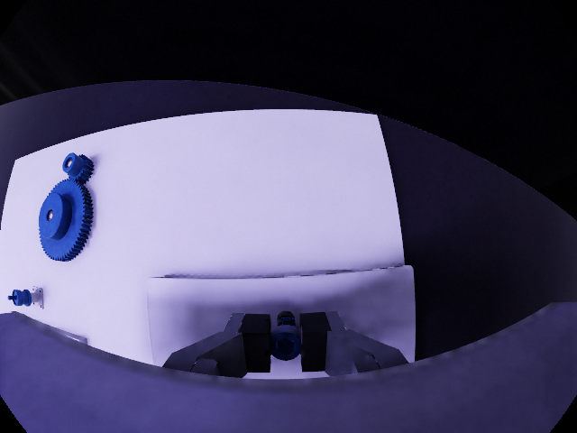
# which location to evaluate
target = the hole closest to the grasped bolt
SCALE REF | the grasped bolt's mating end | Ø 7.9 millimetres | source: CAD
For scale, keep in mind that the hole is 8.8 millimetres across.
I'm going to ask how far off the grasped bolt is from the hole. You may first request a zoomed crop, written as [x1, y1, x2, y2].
[220, 280, 320, 380]
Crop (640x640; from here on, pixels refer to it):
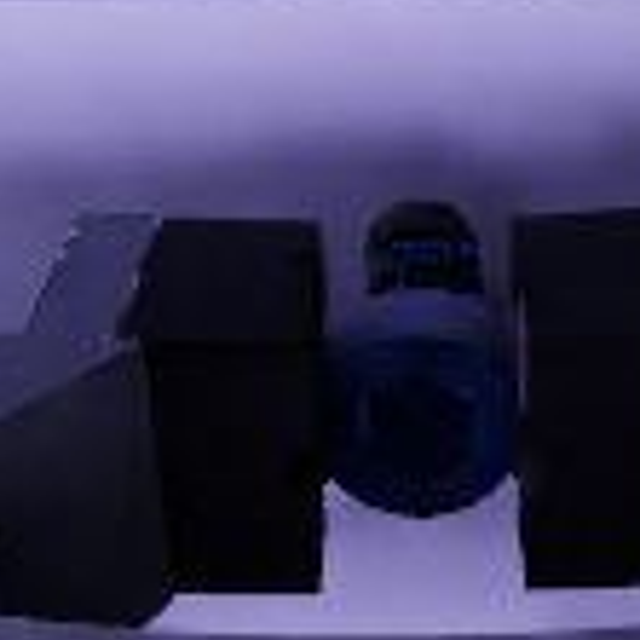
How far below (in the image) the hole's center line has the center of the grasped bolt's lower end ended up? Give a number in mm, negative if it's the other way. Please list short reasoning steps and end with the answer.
Leading end at (427, 264), hole at (422, 254)
Gap along the axis ≈ 5.7 mm
Pushed straight in, it lands at (422, 249)
Its miss has a component of 5.1 px up in the image
Scale that way ≈ 12.16 px/mm
Offset = 5.1 / 12.16 = 0.4 mm
Final answer: -0.4
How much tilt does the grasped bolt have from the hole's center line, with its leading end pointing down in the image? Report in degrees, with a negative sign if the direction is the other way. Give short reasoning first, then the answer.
Leading end at (427, 264)
20 mm back along its center line: (421, 374)
If it were straight, that would be at (447, 330)
The difference has a component of 44.7 px down in the image
At about 15.03 px/mm, that's 44.7 / 15.03 = 3.0 mm
Its rear end leans asin(3.0 / 20) = 9° that way, so its leading end points up in the image
Final answer: -9
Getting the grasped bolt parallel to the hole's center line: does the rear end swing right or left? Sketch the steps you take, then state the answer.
Leading end at (427, 264)
20 mm back along its center line: (421, 374)
If it were straight, that would be at (447, 330)
The difference has a component of 26.5 px left
At about 16.24 px/mm, that's 26.5 / 16.24 = 1.6 mm
Its rear end leans asin(1.6 / 20) = 5° that way, so its leading end points right
Final answer: Right
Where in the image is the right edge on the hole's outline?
(479, 253)
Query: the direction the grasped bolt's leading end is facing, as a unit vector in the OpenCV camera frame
[0.01, 0.09, 1.00]
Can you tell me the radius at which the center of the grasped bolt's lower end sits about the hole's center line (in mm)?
0.4
